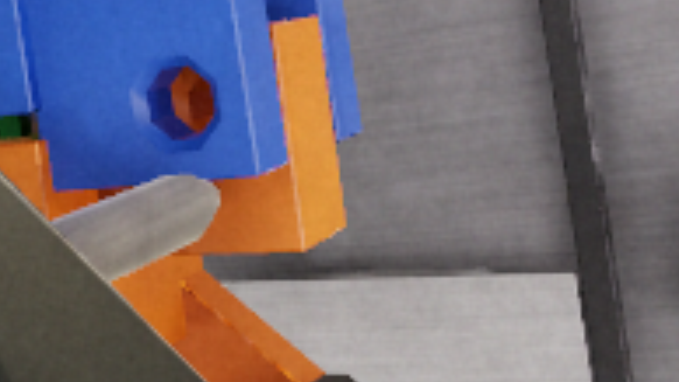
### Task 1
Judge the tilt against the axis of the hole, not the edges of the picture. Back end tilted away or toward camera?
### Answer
away
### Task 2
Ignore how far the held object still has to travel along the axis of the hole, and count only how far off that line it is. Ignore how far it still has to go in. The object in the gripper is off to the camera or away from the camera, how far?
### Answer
To the camera, 4.0 mm.
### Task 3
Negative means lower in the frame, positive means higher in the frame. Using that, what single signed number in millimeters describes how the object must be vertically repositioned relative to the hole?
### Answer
+9.4 mm
